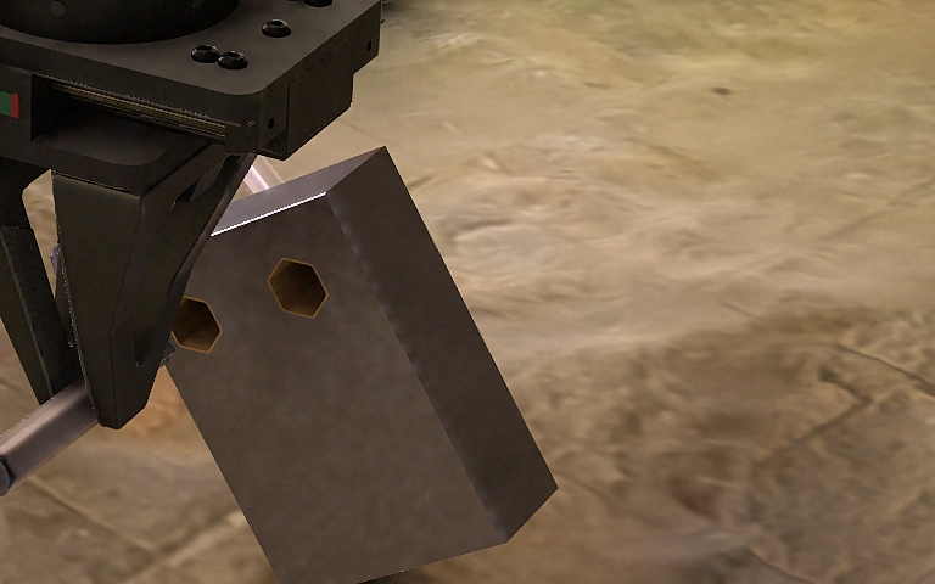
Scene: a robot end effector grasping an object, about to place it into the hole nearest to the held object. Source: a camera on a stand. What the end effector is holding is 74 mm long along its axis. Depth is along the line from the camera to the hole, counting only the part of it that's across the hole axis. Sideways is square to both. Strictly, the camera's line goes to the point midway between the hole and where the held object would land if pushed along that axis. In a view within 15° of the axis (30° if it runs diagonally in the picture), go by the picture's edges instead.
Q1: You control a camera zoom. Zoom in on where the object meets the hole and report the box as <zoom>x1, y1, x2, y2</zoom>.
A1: <zoom>80, 190, 270, 380</zoom>
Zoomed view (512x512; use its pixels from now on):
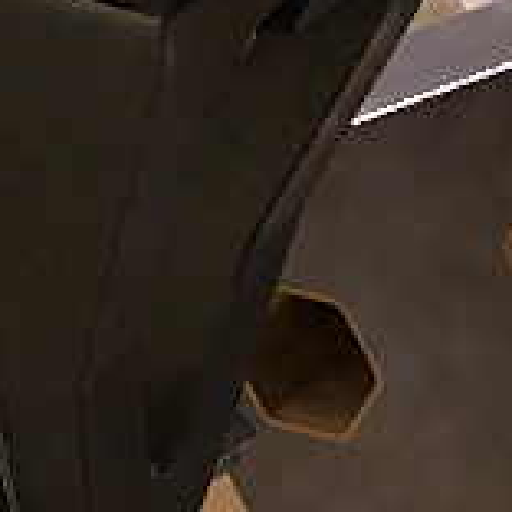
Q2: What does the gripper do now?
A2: Swing the object's rear end 6 degrees away from the camera, pivoting on its leading end. Shift the object 7.7 mm away from the camera. Then push it straight in.
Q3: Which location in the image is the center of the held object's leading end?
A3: (216, 420)
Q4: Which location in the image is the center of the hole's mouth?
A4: (303, 362)
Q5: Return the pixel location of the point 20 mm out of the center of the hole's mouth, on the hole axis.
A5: (180, 461)
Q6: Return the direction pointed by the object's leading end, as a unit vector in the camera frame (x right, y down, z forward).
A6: [0.40, -0.35, 0.84]
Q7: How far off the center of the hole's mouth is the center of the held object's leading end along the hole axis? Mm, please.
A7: 21.6 mm
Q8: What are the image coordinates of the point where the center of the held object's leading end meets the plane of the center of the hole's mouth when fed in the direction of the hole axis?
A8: (348, 313)
